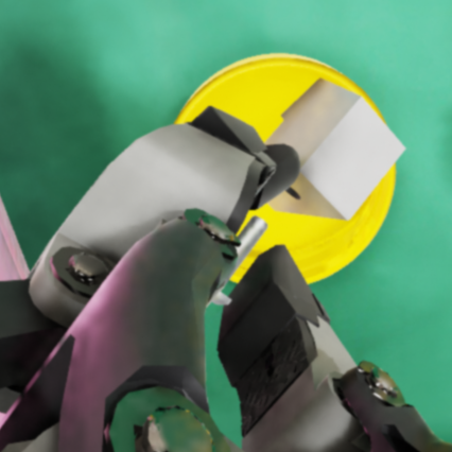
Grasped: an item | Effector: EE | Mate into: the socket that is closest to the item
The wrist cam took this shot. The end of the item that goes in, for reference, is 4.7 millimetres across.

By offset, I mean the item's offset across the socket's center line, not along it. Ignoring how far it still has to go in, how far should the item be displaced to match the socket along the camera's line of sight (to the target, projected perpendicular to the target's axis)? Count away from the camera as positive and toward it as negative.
+4.6 mm
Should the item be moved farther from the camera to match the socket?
Yes
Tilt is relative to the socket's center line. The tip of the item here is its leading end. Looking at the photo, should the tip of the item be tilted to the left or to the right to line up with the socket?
To the right.
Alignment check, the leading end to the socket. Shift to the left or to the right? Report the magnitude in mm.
Right, 1.1 mm
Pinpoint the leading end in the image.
(261, 220)
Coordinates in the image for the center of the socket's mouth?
(291, 191)
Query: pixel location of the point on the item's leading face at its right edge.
(269, 225)
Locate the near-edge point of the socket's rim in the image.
(293, 189)
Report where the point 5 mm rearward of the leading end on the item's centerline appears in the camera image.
(249, 236)
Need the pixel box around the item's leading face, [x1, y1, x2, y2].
[253, 214, 269, 226]
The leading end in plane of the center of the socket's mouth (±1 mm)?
No
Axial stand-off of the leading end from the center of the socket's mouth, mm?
11.7 mm
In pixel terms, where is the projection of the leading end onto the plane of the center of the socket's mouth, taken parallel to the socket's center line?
(290, 185)
